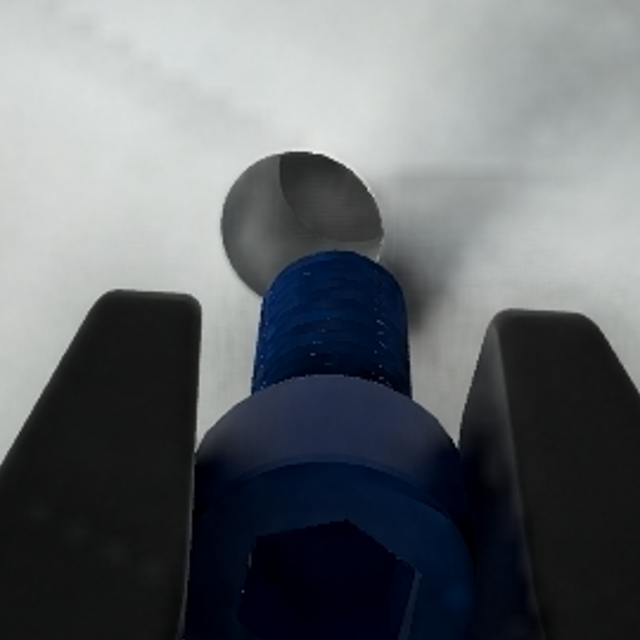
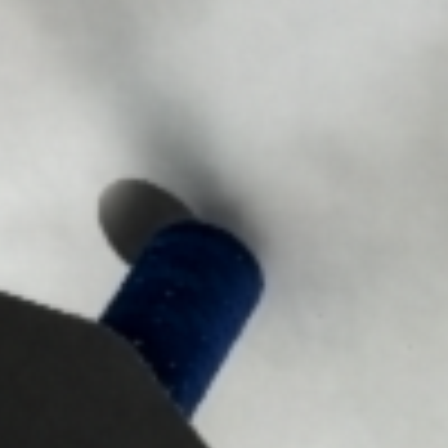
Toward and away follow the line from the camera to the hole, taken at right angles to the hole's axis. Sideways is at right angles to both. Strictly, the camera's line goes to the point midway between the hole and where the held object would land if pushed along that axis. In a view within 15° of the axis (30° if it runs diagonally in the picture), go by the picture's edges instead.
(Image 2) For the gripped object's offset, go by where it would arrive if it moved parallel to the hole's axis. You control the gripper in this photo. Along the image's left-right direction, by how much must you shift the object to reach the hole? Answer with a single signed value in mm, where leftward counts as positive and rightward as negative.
+4.0 mm
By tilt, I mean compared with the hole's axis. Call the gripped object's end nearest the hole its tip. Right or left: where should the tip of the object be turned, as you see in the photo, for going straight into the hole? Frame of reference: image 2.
right
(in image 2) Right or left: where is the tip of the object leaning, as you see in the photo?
left
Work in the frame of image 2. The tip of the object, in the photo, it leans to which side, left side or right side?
left
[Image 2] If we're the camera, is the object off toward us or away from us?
toward us
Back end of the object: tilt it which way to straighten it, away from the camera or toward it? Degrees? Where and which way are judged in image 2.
Away from the camera, 11°
